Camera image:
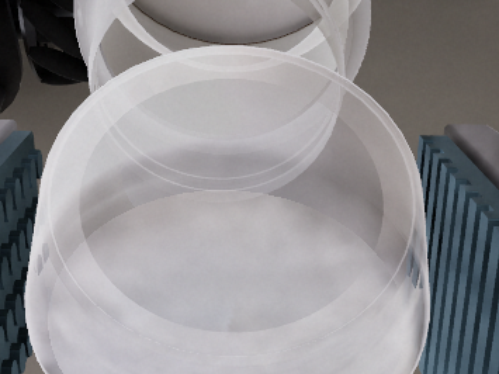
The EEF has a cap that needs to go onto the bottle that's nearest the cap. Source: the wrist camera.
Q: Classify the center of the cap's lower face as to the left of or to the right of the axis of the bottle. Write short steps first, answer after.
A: Leading end at (230, 219), bottle at (216, 87)
Gap along the axis ≈ 27.4 mm
Pushed straight on, it lands at (236, 92)
Its miss has a component of 21.0 px to the right
Scale that way ≈ 7.64 px/mm
Offset = 21.0 / 7.64 = 2.7 mm
So: Right
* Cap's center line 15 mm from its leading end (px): (226, 306)
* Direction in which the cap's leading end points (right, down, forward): [0.04, -0.72, 0.69]
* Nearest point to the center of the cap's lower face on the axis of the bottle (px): (206, 213)
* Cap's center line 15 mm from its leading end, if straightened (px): (226, 309)
